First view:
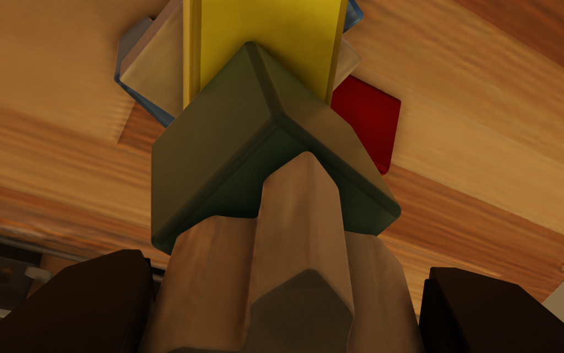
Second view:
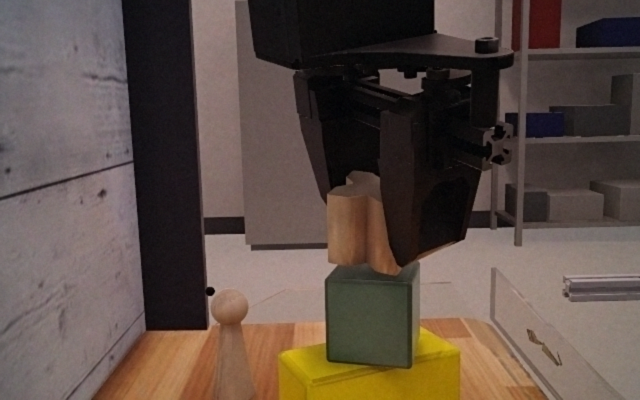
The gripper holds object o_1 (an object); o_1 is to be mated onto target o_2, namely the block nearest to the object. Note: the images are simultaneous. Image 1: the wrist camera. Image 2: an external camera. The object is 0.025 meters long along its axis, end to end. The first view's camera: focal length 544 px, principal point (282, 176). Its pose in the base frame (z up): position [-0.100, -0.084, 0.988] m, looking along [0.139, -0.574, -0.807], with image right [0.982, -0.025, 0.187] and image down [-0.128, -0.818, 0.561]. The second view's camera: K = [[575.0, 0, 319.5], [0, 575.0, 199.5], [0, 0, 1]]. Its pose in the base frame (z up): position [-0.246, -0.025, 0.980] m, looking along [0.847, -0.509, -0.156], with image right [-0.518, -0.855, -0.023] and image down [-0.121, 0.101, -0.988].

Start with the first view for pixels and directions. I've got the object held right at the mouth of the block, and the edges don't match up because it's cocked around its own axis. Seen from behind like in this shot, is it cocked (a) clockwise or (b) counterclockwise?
a

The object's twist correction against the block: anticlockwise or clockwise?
The twist correction is anticlockwise.

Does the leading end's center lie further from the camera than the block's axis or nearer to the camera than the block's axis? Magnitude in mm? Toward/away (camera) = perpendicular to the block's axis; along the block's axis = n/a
0.2 mm nearer

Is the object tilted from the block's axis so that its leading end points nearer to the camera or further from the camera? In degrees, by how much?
9 deg further

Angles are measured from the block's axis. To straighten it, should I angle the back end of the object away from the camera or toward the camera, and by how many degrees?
Away from the camera, 9 degrees

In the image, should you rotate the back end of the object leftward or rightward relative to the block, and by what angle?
Rightward, 11°

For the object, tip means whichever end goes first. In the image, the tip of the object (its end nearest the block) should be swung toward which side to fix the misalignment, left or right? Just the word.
left

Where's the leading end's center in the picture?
(289, 252)

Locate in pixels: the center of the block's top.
(282, 231)

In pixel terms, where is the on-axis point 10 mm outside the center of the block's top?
(295, 277)

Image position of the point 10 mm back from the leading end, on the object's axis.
(288, 298)

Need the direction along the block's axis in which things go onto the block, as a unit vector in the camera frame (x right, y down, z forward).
[-0.19, -0.56, 0.81]

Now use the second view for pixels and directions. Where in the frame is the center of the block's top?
(374, 268)

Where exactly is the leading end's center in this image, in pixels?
(373, 253)

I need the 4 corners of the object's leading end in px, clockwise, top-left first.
(352, 233), (417, 244), (398, 277), (326, 263)

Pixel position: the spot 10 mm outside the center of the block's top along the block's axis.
(374, 240)

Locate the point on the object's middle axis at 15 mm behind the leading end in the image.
(374, 213)

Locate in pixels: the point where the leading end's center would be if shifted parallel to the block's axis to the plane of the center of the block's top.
(373, 268)

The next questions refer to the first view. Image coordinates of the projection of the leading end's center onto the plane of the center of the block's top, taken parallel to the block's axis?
(282, 230)
